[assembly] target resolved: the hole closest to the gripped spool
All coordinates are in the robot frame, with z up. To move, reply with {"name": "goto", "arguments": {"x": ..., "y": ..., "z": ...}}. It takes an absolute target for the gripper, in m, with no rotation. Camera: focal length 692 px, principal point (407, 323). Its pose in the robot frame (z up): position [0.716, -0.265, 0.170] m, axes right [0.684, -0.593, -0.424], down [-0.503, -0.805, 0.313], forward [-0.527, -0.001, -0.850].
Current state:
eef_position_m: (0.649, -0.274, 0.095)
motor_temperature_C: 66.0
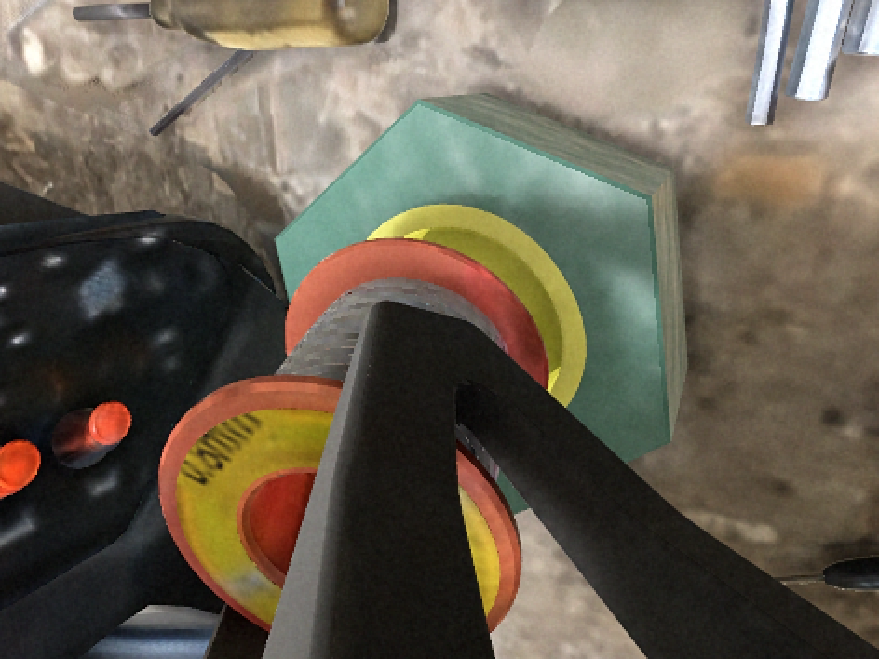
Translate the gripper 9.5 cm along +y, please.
{"name": "goto", "arguments": {"x": 0.649, "y": -0.179, "z": 0.095}}
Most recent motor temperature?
66.0 C
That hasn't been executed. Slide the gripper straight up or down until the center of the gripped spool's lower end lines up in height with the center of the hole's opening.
{"name": "goto", "arguments": {"x": 0.649, "y": -0.274, "z": 0.063}}
